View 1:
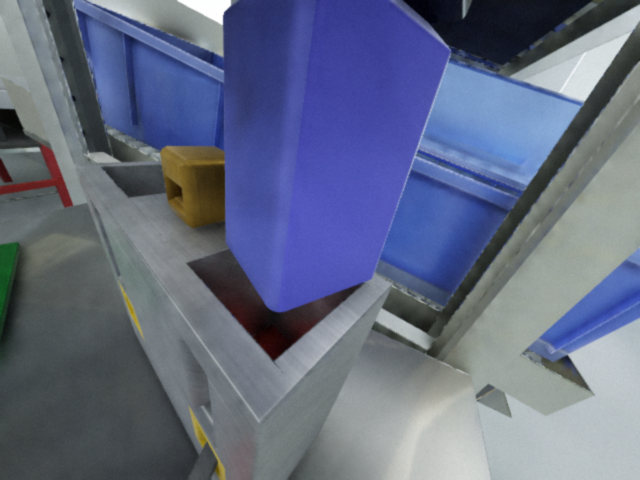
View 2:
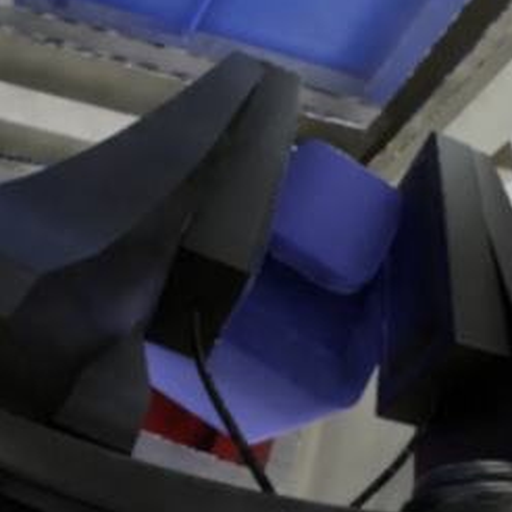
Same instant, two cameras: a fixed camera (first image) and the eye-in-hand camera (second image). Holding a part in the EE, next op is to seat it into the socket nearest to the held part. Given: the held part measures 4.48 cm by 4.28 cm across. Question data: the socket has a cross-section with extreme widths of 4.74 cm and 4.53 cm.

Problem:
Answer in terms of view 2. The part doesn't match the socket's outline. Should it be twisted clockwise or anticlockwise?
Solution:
anticlockwise
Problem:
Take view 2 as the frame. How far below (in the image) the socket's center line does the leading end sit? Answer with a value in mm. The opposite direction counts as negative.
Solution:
-7.6
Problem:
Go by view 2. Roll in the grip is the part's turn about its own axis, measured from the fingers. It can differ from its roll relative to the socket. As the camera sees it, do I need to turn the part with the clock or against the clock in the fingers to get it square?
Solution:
against
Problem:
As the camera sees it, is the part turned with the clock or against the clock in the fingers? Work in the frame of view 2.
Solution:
with
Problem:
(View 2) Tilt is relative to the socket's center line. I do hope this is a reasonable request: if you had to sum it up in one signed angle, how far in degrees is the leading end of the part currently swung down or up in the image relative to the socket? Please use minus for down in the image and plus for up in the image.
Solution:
-4°
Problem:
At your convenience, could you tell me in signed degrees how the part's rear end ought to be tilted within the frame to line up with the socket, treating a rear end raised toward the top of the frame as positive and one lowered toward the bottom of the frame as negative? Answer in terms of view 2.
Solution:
-4°
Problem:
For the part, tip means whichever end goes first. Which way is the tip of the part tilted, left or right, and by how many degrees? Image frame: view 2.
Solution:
Right, 3 degrees
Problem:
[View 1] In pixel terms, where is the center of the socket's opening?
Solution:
[280, 273]
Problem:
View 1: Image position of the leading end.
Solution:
[297, 258]
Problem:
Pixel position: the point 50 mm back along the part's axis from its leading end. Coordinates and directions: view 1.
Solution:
[320, 112]
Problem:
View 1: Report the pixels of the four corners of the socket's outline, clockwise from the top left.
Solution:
[186, 262], [283, 229], [364, 283], [273, 360]
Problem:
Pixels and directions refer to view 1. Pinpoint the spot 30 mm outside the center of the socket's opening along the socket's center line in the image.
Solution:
[290, 198]
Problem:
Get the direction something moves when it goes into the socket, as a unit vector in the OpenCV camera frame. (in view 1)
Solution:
[-0.20, 0.84, 0.51]
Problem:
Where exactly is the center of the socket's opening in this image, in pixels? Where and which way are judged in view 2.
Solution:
[210, 374]
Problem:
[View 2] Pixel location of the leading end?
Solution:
[223, 348]
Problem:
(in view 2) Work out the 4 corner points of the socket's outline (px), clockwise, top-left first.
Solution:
[162, 276], [305, 334], [263, 472], [104, 414]
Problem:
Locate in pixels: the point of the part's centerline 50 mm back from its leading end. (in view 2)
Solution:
[272, 288]
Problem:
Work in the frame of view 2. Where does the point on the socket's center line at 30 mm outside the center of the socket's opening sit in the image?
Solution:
[239, 358]
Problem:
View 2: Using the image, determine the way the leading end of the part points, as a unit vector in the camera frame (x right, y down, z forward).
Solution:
[-0.26, 0.61, 0.75]
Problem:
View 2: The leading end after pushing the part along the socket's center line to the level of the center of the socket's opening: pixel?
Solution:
[220, 350]
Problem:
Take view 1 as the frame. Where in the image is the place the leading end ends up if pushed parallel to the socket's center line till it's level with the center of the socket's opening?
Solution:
[296, 265]
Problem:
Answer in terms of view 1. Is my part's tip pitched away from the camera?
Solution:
No.
